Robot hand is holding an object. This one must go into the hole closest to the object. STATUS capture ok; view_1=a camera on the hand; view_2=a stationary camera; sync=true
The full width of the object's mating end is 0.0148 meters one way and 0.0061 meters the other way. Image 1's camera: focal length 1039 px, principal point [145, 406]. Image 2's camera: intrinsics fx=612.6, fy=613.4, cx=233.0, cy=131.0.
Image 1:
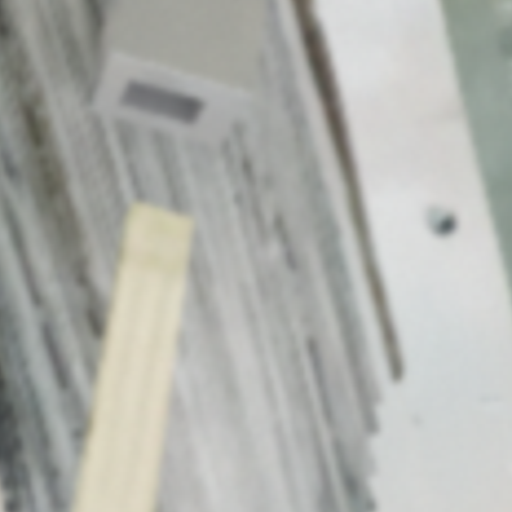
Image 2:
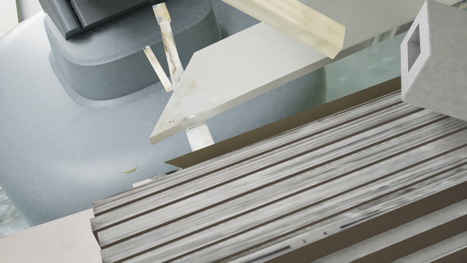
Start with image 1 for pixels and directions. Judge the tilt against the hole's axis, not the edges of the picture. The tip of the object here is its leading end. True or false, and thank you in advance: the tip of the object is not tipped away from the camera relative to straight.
False
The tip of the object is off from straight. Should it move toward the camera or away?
toward
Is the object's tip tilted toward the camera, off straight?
No.
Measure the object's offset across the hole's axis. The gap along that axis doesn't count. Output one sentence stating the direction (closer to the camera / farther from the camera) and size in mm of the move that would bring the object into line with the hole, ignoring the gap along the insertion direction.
Move it 5 mm closer to the camera.
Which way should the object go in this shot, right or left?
It should go left.
